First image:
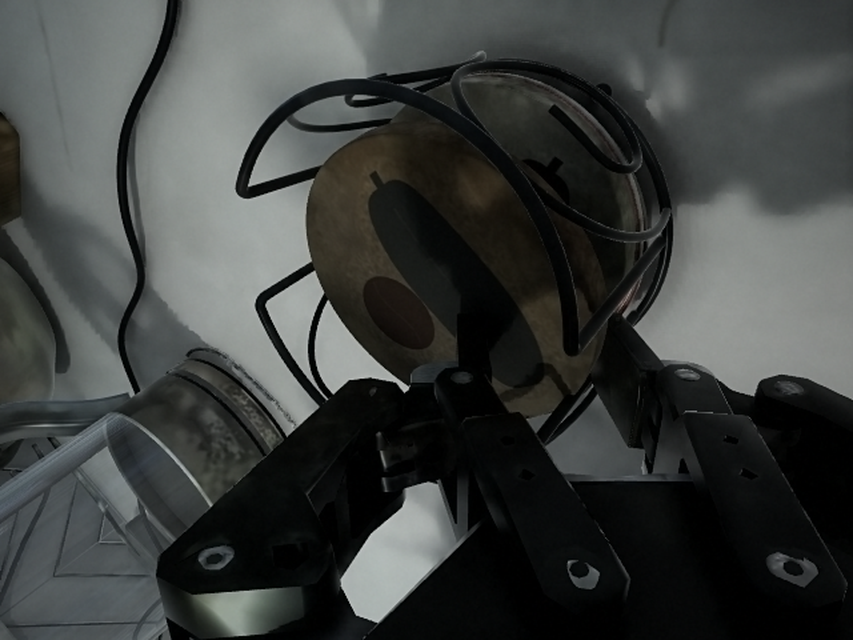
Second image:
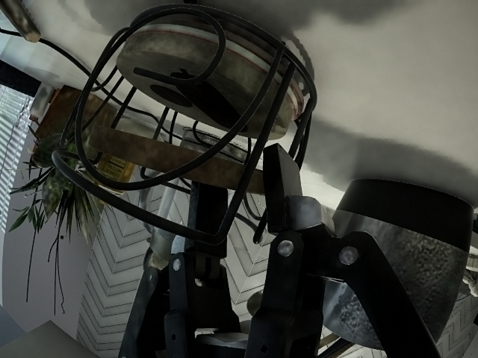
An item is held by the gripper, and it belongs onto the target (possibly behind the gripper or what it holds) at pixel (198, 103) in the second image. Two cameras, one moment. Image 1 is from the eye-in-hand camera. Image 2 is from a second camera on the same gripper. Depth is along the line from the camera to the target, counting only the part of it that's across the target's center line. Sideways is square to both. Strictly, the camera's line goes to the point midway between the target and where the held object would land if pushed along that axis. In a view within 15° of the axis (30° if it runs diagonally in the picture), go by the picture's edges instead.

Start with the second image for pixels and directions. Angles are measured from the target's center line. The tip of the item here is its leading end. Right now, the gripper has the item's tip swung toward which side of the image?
Left
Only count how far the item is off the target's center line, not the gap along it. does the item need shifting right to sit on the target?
no
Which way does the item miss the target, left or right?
right
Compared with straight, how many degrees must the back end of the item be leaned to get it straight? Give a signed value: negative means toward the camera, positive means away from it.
-3°
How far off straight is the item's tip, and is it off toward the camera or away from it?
3°, toward the camera
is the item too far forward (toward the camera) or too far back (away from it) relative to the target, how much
too far forward, 2 mm
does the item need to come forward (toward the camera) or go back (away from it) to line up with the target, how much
back, 2 mm
